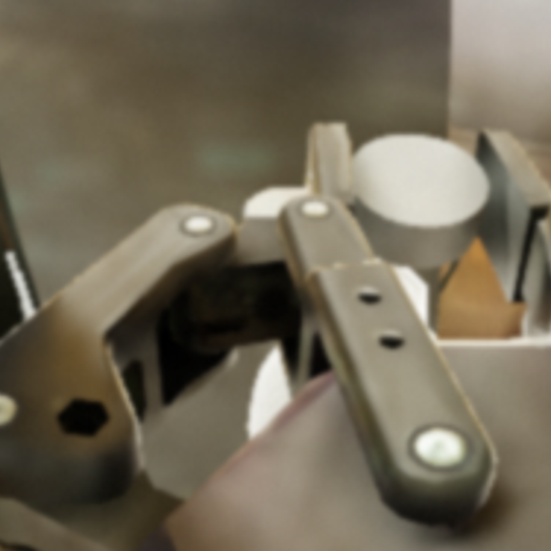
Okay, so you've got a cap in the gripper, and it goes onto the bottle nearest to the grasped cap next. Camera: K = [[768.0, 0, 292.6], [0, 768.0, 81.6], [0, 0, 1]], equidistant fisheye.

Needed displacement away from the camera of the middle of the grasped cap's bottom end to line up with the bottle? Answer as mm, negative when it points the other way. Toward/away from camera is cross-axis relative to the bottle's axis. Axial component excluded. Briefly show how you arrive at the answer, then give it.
Lower end at (410,219), bottle at (377,295)
Gap along the axis ≈ 20.3 mm
Pushed straight on, it lands at (398,278)
Its miss has a component of 21.1 px away from the camera
Scale that way ≈ 3.3 px/mm
Offset = 21.1 / 3.3 = 6.4 mm
Final answer: -6.4

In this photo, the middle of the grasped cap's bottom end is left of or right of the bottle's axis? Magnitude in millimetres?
Right, 4.1 mm

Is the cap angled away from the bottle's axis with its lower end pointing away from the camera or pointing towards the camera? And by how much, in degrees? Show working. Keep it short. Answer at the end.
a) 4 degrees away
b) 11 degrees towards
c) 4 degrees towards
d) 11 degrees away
If it were straight, the cap would be seen about 44° from end-on
It's seen about 48° from end-on
Its back end leans 48 - 44 = 4° away from the camera, so its lower end points towards the camera
Final answer: c
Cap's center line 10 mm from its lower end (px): (417,184)
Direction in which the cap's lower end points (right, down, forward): [-0.04, 0.84, 0.55]
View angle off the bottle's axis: 38 degrees
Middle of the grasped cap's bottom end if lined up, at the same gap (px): (388,237)
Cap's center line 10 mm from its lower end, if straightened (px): (417,186)
